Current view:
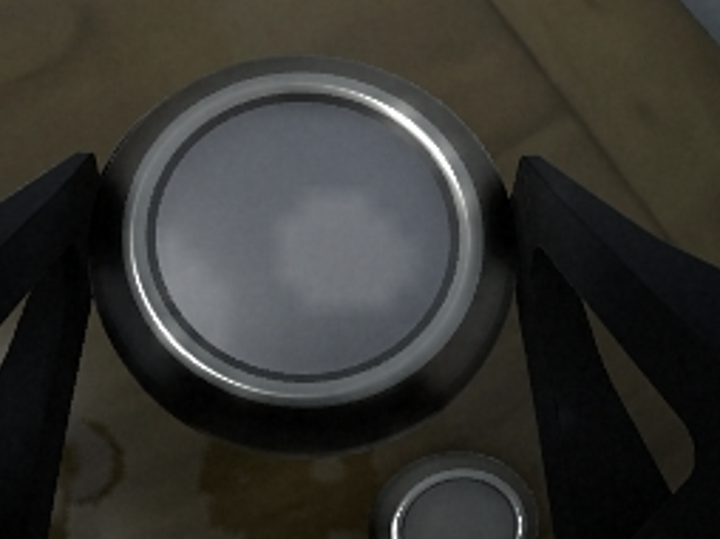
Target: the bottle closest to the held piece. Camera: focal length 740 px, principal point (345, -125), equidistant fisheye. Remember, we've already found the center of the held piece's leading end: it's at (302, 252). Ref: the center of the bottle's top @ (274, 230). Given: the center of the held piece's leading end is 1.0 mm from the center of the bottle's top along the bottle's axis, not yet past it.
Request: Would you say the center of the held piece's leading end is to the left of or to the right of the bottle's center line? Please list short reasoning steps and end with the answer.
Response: Bottom at (302, 252), bottle at (274, 230)
Gap along the axis ≈ 1.0 mm
Pushed straight on, it lands at (302, 253)
Its miss has a component of 28.3 px to the right
Scale that way ≈ 6.56 px/mm
Offset = 28.3 / 6.56 = 4.3 mm
Answer: Right

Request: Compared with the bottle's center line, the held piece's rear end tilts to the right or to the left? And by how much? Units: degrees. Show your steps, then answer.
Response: Bottom at (302, 252)
10 mm back along its center line: (302, 234)
If it were straight, that would be at (304, 235)
The difference has a component of 1.3 px to the left
At about 7.22 px/mm, that's 1.3 / 7.22 = 0.2 mm
Its rear end leans asin(0.2 / 10) = 1° that way, so its bottom points to the right
Answer: Left, 1 deg

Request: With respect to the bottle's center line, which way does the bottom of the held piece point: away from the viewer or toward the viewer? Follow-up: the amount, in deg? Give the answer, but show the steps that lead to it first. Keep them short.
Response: Bottom at (302, 252)
10 mm back along its center line: (302, 234)
If it were straight, that would be at (304, 235)
The difference has a component of 0.3 px away from the viewer
At about 6.69 px/mm, that's 0.3 / 6.69 = 0.0 mm
Its rear end leans asin(0.0 / 10) = 0° that way
Answer: 0 deg

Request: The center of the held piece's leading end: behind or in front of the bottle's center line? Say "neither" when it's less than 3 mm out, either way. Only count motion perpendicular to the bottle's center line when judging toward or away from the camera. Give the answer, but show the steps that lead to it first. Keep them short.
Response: Bottom at (302, 252), bottle at (274, 230)
Gap along the axis ≈ 1.0 mm
Pushed straight on, it lands at (302, 253)
Its miss has a component of 22.7 px toward the viewer
Scale that way ≈ 6.08 px/mm
Offset = 22.7 / 6.08 = 3.7 mm
Answer: In front

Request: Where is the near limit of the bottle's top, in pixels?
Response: (273, 420)

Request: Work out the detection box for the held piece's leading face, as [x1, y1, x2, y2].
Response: [94, 71, 511, 458]

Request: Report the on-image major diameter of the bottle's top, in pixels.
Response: 381 px

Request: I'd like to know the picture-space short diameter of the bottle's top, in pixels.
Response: 350 px

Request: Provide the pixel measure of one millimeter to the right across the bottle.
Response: 6.5

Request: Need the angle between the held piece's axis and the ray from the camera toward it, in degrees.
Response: 15 deg

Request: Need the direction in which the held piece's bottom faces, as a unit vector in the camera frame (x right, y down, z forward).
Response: [-0.05, 0.69, 0.72]

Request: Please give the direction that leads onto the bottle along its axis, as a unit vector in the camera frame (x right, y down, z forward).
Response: [-0.07, 0.69, 0.72]
